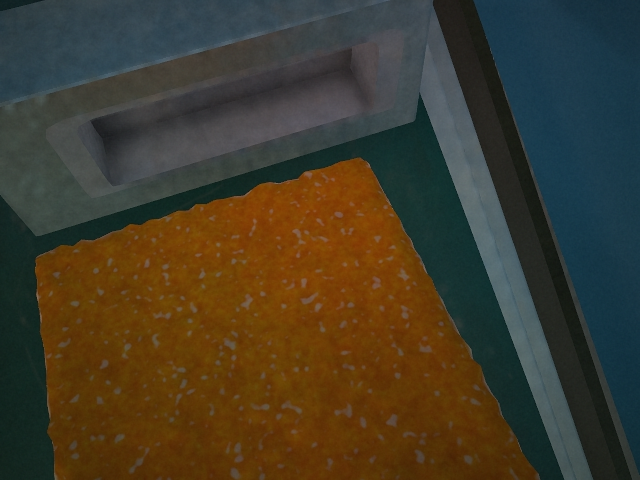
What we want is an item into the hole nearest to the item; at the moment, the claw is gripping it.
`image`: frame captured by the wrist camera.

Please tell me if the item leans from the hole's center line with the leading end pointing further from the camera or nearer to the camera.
further
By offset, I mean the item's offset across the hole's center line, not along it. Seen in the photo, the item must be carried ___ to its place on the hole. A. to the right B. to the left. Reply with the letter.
A
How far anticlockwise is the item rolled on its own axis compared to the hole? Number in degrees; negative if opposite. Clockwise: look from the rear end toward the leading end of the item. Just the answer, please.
-1
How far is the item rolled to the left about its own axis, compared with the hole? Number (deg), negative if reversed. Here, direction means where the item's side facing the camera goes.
-1
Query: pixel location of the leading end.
x=215, y=228
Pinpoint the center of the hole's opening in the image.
x=239, y=115
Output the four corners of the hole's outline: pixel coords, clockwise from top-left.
x=72, y=124, x=379, y=37, x=375, y=108, x=109, y=188
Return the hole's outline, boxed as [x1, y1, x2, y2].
[72, 37, 379, 188]
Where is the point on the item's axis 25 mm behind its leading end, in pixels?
x=246, y=328
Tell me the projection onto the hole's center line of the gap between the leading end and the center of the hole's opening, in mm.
28.5 mm
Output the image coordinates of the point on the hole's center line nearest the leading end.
x=275, y=209
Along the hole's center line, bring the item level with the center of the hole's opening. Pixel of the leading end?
x=184, y=131
